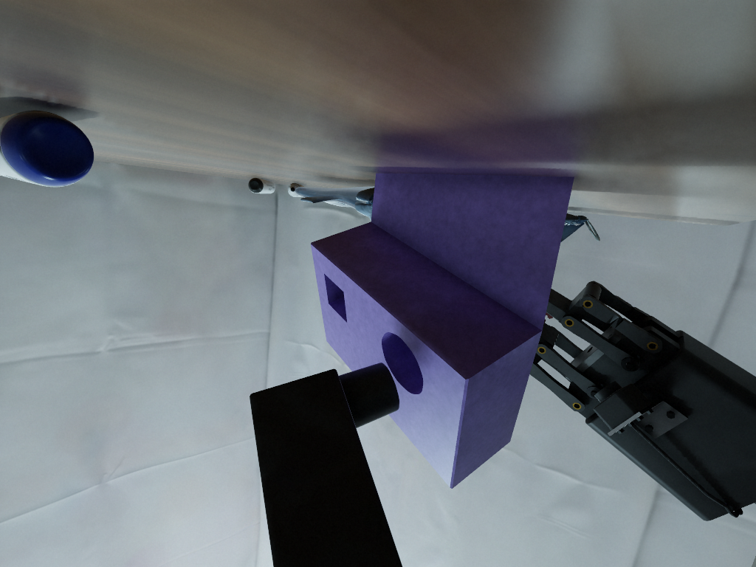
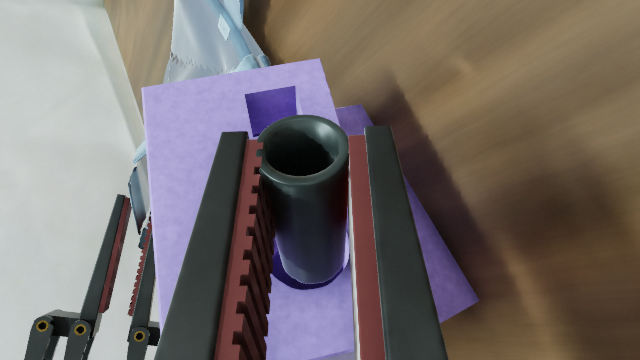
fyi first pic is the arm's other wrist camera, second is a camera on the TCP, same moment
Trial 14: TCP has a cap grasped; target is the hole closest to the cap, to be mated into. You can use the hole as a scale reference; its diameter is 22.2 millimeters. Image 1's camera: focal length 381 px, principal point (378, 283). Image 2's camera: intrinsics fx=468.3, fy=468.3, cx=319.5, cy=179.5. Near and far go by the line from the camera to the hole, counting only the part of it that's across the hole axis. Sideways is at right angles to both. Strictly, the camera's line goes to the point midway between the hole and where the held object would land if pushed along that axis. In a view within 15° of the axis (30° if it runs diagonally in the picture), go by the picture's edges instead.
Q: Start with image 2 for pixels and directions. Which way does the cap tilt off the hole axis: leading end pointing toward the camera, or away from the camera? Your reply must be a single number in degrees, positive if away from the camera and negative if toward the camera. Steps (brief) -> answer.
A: Leading end at (313, 256)
30 mm back along its center line: (304, 175)
If it were straight, that would be at (314, 203)
The difference has a component of 29.9 px away from the camera
At about 4.92 px/mm, that's 29.9 / 4.92 = 6.1 mm
Its rear end leans asin(6.1 / 30) = 12° that way, so its leading end points toward the camera
Final answer: -12
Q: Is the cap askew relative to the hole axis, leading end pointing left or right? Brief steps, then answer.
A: Leading end at (313, 256)
30 mm back along its center line: (304, 175)
If it were straight, that would be at (314, 203)
The difference has a component of 10.3 px left
At about 5.48 px/mm, that's 10.3 / 5.48 = 1.9 mm
Its rear end leans asin(1.9 / 30) = 4° that way, so its leading end points right
Final answer: Right
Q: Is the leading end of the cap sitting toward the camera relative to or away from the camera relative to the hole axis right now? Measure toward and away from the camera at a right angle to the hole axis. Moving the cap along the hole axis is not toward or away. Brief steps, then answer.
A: Image 2: leading end at (313, 256), hole at (306, 246)
Image 1: leading end at (390, 385), hole at (401, 363)
Let g be the gap along the axis, d the offset away from image 2's camera, and s the offset to the right in image 2
s ≈ 1.6 mm
In image 2 it looks -2.2 mm out along the axis: 0.33 g + 0.94 d - 0.02 s = -2.2
In image 1 it looks 6.3 mm out along the axis: 0.91 g + 0.16 d - 0.38 s = 6.3
Solving: g = 8.5 mm, d = -5.3 mm
Final answer: Toward
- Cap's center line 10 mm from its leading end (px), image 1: (359, 396)
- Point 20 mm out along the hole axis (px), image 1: (349, 393)
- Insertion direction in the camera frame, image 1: [0.82, -0.36, 0.44]
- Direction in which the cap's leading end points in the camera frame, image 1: [0.92, -0.26, 0.28]
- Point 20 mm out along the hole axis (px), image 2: (306, 216)
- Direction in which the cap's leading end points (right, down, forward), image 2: [0.04, 0.63, 0.78]
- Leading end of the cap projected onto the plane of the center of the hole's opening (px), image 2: (312, 266)
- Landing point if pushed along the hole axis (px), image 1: (411, 372)
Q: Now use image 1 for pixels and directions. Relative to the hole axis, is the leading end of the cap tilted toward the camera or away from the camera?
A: Toward
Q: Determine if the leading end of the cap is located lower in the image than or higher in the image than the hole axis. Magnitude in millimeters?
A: Lower, 4.2 mm
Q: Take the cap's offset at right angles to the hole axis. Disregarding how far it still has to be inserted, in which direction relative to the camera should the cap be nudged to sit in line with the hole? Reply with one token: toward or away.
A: away
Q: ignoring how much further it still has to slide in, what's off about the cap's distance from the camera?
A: it's too close
